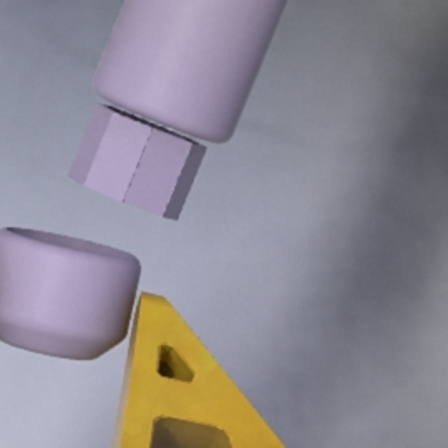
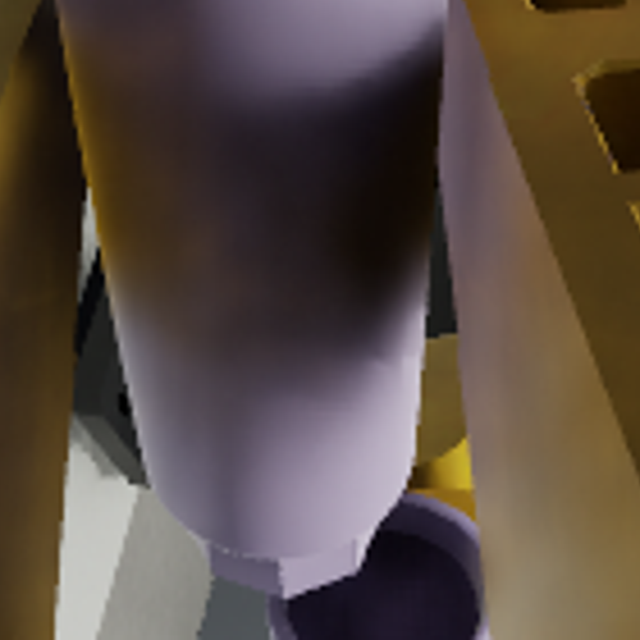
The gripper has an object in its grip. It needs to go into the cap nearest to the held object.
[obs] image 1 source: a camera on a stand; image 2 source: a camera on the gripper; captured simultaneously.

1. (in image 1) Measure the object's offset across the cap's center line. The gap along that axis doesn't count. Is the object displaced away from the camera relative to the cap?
Yes

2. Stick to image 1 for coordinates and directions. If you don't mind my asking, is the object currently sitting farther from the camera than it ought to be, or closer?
farther

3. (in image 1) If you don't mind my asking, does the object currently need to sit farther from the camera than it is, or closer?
closer

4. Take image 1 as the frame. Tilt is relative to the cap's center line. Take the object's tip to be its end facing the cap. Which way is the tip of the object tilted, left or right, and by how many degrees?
Left, 10 degrees

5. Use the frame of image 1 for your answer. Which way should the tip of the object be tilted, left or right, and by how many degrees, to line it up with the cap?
Right, 10 degrees

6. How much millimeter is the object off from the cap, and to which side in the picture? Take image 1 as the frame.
6 mm to the right

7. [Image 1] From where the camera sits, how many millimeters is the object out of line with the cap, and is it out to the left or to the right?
6 mm, to the right

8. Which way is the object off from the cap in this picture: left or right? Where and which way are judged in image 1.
right
